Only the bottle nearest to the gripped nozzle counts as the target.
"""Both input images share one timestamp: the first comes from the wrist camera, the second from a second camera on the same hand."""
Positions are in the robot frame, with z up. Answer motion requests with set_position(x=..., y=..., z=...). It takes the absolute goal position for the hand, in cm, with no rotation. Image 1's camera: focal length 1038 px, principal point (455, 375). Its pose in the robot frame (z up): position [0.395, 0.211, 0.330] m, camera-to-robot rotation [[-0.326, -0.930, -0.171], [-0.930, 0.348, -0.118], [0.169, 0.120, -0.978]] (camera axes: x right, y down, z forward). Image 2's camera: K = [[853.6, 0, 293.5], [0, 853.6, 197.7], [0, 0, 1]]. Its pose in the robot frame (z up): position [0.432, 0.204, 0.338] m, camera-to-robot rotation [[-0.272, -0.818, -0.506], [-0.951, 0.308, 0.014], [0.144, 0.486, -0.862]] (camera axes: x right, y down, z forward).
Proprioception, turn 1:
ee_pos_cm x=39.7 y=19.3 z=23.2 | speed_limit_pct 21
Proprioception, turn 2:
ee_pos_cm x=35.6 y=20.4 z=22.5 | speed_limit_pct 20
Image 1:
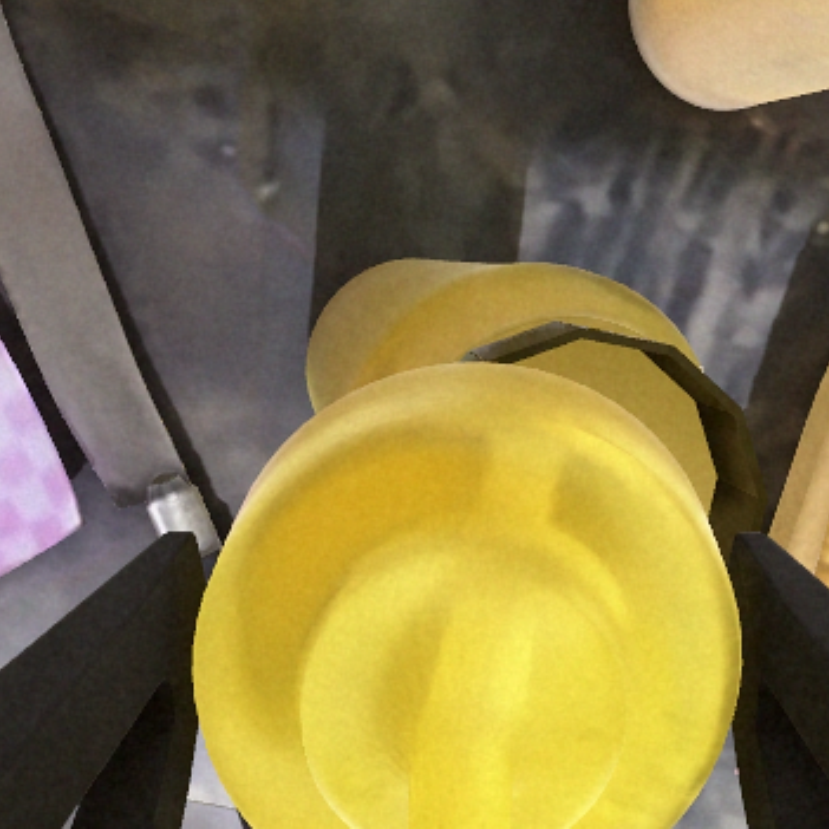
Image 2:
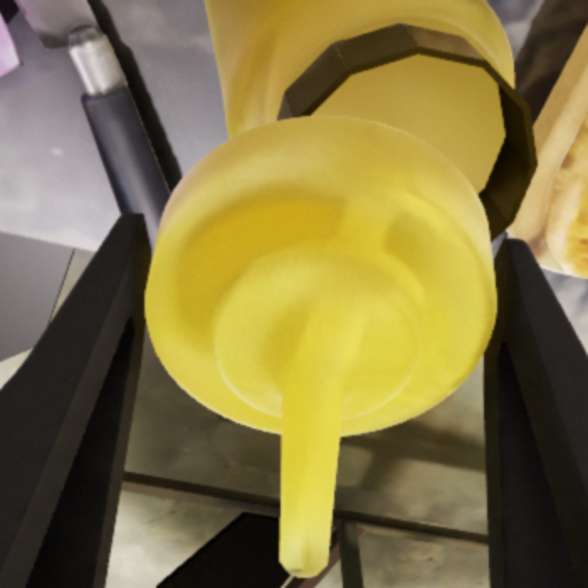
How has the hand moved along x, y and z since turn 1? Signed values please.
x=-4.1 y=1.1 z=-0.7
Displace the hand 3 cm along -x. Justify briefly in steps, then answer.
Now at x=35.6 y=20.4 z=22.5
Move by x=-3.0 y=0.0 z=0.0
x: 35.6 - 3.0 = 32.6
y: 20.4 + 0.0 = 20.4
z: 22.5 + 0.0 = 22.5
Answer: set_position(x=32.6, y=20.4, z=22.5)
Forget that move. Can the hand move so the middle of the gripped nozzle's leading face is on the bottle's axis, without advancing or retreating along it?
set_position(x=35.2, y=18.3, z=22.5)
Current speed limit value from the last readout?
20%
